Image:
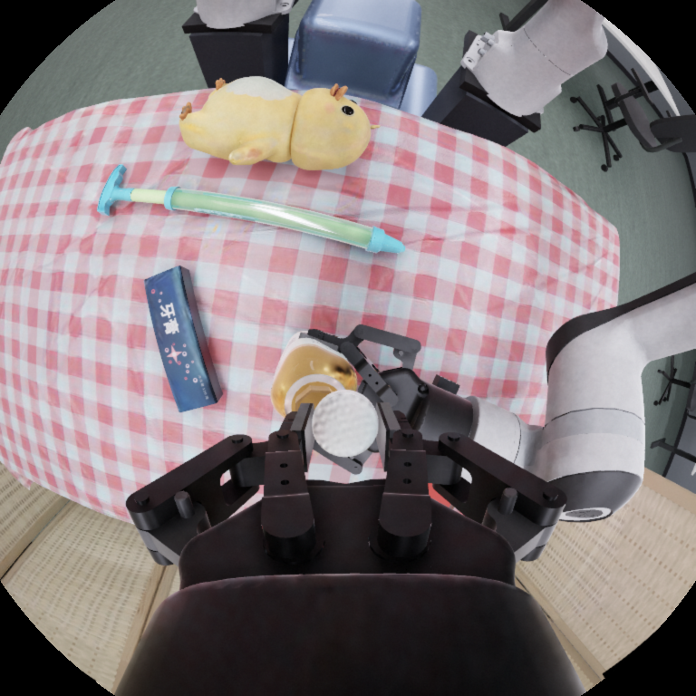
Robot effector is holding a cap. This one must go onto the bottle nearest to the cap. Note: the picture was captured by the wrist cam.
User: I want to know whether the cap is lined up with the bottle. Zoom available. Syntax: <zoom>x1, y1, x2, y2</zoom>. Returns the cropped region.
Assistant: <zoom>260, 330, 430, 500</zoom>
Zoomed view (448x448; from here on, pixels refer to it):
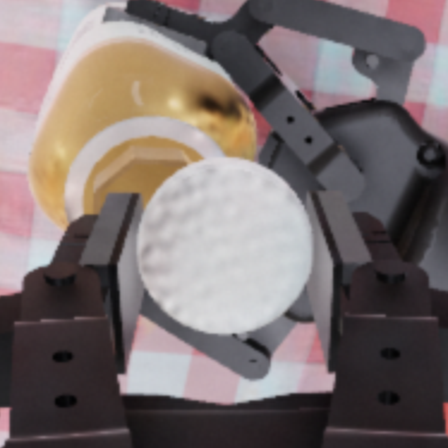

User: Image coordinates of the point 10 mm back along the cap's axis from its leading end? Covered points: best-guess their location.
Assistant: [225, 248]

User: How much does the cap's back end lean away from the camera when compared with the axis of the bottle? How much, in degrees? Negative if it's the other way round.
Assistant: -15

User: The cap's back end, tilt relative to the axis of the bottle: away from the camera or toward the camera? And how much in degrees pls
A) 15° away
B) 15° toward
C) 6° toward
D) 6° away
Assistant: B

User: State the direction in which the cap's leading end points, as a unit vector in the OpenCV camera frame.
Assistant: [-0.01, 0.07, 1.00]

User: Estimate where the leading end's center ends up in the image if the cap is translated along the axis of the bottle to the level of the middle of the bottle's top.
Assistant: [214, 215]

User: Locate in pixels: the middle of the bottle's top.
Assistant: [154, 217]

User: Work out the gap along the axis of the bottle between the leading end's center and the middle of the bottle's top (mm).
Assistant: 14.4

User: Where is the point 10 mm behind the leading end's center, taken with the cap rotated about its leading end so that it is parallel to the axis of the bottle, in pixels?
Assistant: [232, 258]

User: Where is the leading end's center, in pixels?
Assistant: [224, 239]

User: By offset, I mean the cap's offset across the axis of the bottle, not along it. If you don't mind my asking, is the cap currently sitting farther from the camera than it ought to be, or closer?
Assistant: farther

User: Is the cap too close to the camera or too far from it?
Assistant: Too far
